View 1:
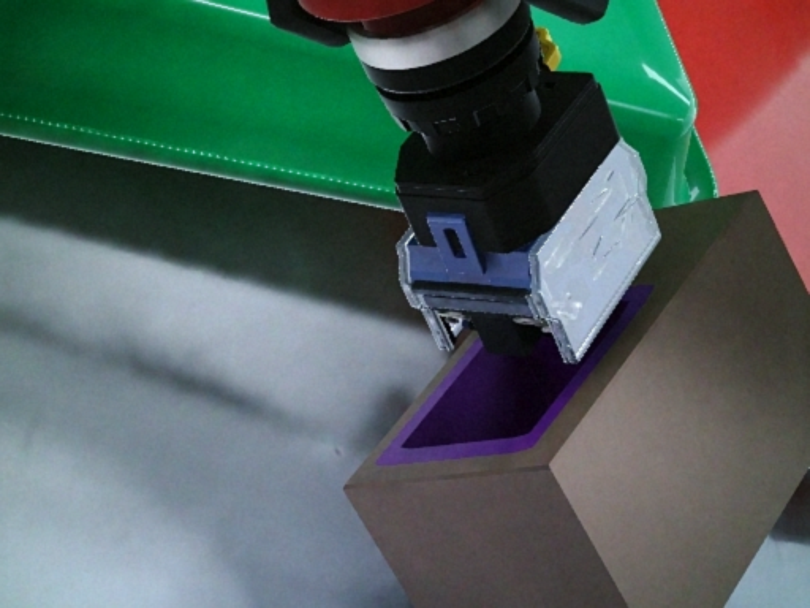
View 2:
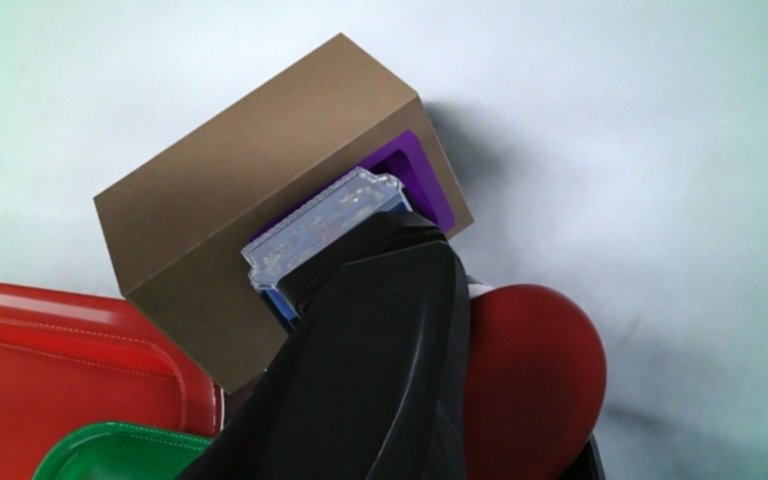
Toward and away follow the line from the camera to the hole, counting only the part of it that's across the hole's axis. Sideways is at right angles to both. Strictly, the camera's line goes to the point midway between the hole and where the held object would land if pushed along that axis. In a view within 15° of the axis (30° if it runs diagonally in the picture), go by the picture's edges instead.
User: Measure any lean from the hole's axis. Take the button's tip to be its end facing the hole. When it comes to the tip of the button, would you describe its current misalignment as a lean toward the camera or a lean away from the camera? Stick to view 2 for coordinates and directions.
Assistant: Away
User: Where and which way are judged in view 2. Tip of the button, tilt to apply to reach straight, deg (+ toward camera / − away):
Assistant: 12°
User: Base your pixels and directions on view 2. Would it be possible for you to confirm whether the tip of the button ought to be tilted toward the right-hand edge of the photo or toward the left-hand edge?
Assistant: It ought to be tilted toward the right-hand edge.
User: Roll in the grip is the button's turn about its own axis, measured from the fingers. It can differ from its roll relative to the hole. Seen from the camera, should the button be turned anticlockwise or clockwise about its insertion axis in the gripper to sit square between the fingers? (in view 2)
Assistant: Anticlockwise
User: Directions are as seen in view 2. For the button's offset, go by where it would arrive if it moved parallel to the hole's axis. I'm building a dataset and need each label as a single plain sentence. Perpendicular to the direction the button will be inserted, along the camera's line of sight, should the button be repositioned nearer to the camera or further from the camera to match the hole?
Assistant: It should be repositioned further from the camera.
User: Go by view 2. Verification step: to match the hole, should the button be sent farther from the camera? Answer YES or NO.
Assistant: YES
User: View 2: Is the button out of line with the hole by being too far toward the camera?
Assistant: Yes
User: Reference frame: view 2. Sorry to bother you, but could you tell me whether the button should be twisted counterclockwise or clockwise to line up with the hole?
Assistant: Counterclockwise
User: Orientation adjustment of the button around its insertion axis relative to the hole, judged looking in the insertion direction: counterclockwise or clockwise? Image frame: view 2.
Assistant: counterclockwise
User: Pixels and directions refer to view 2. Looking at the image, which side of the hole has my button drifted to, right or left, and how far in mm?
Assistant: Left, 9 mm
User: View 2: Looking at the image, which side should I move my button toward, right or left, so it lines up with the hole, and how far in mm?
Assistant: Right, 9 mm
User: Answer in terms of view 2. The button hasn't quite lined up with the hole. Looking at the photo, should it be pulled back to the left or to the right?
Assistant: It should be pulled back to the right.
